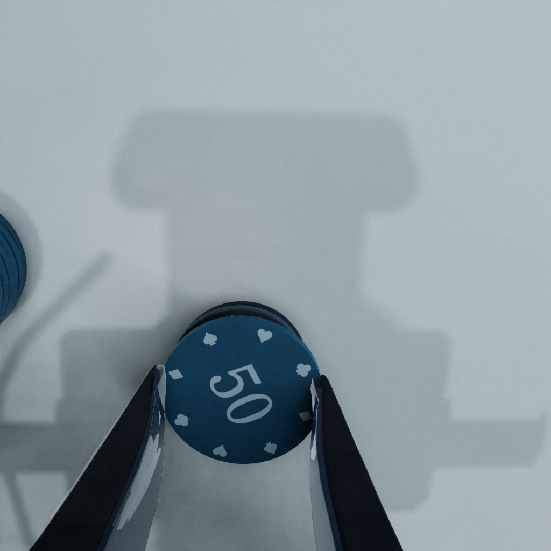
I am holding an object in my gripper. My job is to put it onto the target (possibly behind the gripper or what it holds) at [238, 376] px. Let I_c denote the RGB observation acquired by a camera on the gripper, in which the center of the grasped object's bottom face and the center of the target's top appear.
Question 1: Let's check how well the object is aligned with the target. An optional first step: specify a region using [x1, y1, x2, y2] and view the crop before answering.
[60, 210, 360, 510]
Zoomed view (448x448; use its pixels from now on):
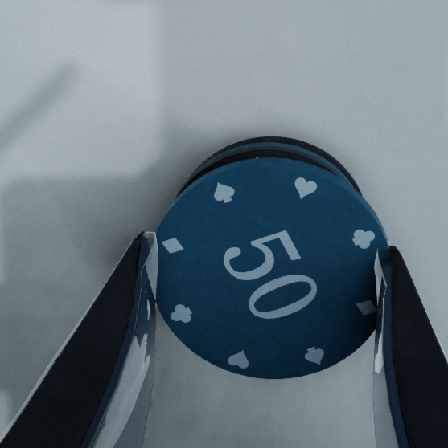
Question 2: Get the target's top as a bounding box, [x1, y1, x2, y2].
[161, 150, 369, 342]
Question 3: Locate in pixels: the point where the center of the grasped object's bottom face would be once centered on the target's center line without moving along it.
[266, 297]
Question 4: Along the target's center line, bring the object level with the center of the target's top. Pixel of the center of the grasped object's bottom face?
[271, 222]
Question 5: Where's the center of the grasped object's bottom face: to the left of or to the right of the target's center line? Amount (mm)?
right, 1 mm
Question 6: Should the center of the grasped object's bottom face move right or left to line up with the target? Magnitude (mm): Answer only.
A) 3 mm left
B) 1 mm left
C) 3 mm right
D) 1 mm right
B
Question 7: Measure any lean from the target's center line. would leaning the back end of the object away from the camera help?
no
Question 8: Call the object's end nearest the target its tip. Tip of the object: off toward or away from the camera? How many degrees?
Toward, 5°
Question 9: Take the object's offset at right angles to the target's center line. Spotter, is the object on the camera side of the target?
Yes
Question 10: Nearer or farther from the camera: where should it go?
farther
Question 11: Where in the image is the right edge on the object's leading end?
[391, 269]
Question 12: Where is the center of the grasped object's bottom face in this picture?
[272, 267]
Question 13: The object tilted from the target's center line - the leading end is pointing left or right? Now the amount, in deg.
right, 5°
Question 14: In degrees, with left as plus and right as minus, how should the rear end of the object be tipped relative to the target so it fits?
-5°
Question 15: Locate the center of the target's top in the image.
[266, 249]
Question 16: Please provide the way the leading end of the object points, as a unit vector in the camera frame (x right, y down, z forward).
[0.02, -0.31, 0.95]
